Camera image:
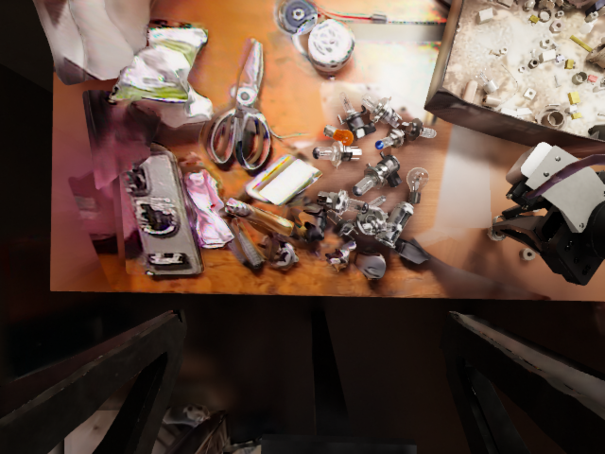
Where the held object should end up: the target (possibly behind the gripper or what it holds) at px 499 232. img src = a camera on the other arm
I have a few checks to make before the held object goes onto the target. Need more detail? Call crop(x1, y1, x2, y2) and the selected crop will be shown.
crop(450, 170, 550, 270)
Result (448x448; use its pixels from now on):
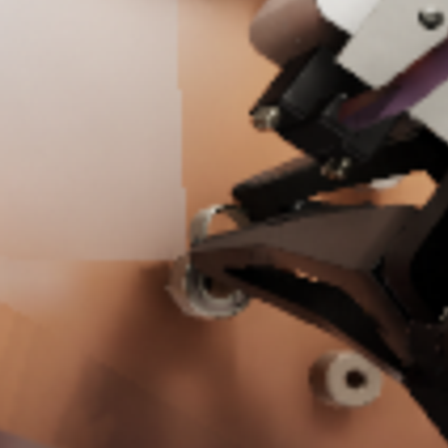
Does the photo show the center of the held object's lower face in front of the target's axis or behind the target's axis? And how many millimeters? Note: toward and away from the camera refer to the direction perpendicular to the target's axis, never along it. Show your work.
Leading end at (215, 235), target at (221, 283)
Gap along the axis ≈ 3.0 mm
Pushed straight on, it lands at (209, 236)
Its miss has a component of 7.4 px toward the viewer
Scale that way ≈ 3.3 px/mm
Offset = 7.4 / 3.3 = 2.2 mm
Answer: in front, 2.2 mm
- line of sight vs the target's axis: 35°
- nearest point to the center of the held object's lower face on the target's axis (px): (227, 282)
